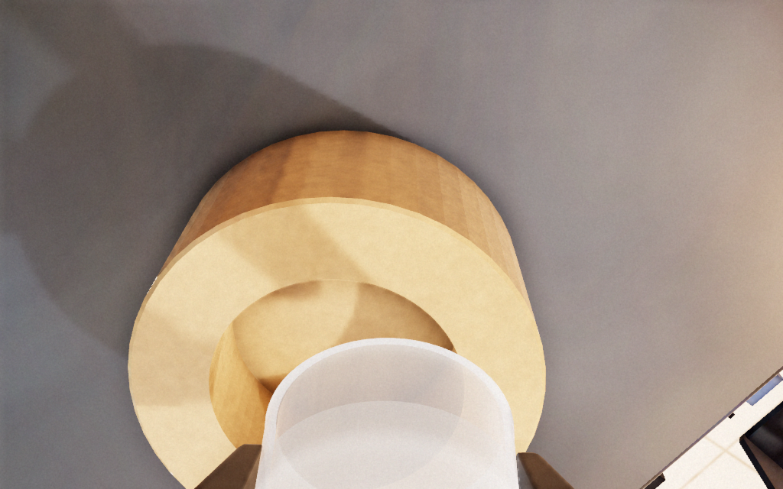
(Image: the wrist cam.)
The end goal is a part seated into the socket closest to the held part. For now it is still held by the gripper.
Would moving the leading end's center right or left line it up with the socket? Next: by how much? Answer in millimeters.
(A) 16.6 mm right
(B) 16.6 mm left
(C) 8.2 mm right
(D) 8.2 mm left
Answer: D
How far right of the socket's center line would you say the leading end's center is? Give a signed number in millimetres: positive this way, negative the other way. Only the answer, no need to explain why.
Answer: +8.2
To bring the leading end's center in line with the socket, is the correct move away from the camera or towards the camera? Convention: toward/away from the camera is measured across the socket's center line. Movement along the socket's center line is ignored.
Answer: away
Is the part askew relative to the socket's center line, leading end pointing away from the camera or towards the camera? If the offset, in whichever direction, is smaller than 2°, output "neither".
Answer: towards
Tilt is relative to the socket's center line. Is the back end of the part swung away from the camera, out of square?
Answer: Yes
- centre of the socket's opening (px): (336, 392)
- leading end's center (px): (389, 432)
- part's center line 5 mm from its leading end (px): (388, 458)
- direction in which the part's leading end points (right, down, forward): [0.02, -0.54, 0.84]
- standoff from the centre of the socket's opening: 10.0 mm
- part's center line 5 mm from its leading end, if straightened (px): (388, 455)
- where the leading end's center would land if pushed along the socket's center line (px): (390, 392)
